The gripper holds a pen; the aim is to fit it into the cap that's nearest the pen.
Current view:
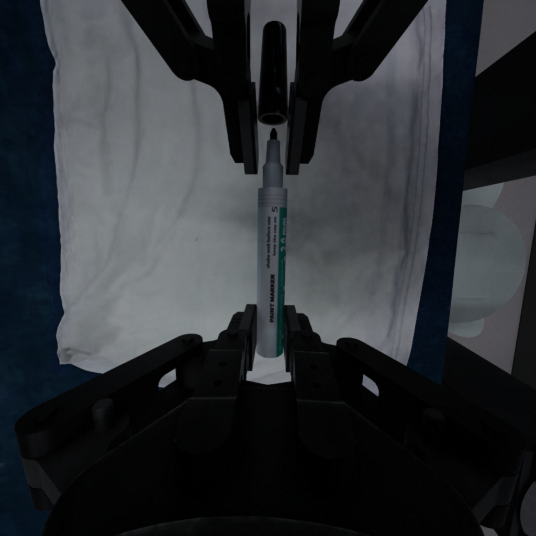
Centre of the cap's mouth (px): [272, 119]
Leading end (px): [273, 128]
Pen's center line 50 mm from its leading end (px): [272, 223]
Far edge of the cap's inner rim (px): [272, 123]
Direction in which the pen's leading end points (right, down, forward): [0.02, -0.99, -0.15]
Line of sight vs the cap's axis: 68°
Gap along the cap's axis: 5.3 mm
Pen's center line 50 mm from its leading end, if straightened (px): [271, 223]
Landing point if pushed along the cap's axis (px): [273, 117]
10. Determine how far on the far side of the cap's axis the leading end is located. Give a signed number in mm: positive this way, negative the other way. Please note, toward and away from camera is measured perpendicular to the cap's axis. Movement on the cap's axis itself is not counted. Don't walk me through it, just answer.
-1.7
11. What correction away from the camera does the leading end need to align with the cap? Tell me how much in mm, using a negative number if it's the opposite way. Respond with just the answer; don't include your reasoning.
1.7
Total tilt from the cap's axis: 0°
